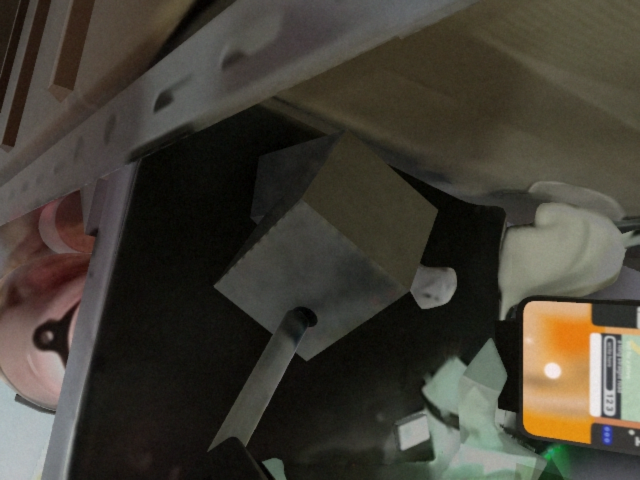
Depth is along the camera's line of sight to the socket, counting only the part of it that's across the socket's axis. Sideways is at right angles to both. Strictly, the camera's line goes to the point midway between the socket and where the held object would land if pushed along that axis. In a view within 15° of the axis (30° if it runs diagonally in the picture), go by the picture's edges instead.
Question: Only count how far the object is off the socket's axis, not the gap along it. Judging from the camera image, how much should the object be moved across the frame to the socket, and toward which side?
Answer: 1.9 mm toward the right
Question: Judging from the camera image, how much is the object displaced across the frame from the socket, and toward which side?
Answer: 1.9 mm toward the left
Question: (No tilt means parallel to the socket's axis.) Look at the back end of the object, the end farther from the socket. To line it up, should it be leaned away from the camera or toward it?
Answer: Toward it
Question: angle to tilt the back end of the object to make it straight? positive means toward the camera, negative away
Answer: +7°
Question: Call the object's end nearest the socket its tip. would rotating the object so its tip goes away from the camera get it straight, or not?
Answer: yes
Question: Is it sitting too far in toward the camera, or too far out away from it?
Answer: Too far in toward the camera
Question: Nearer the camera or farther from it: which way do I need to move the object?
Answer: Farther from it.
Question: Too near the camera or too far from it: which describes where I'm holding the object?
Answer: Too near the camera.
